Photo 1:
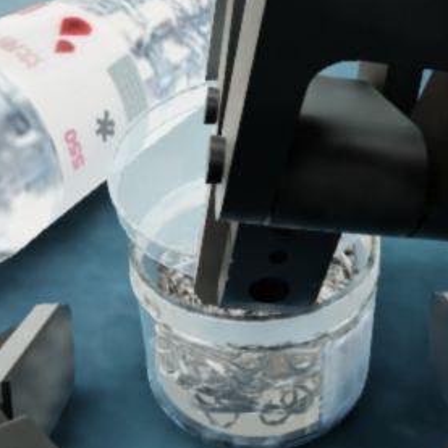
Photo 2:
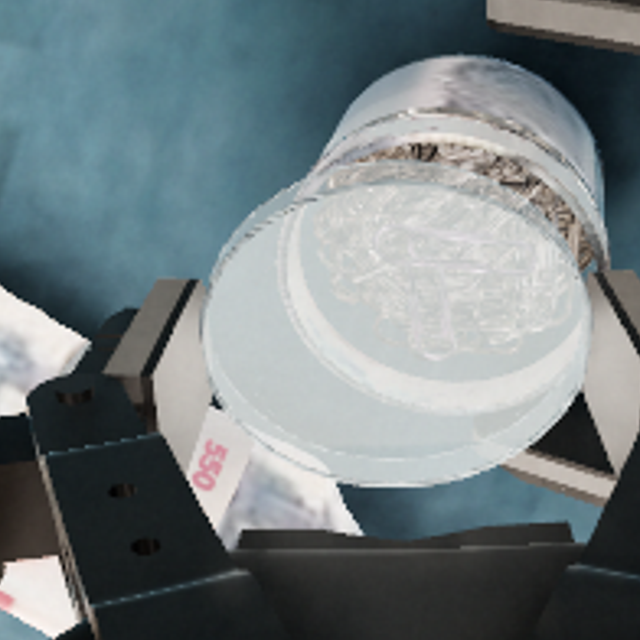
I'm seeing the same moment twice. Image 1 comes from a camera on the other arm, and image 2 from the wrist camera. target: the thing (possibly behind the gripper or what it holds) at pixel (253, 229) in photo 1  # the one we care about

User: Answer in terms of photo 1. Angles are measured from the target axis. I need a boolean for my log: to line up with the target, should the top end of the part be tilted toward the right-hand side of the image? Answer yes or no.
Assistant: yes

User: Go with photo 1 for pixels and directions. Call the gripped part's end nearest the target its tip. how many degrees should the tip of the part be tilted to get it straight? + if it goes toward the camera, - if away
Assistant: +10.6°

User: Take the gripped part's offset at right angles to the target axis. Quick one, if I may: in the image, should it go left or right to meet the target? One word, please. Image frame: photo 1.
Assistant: right

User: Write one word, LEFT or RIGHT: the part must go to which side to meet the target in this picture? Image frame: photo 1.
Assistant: RIGHT

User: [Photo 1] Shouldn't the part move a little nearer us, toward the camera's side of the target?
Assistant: Yes

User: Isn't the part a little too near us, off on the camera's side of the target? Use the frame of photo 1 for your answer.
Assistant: No

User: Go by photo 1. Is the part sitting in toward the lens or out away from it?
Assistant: out
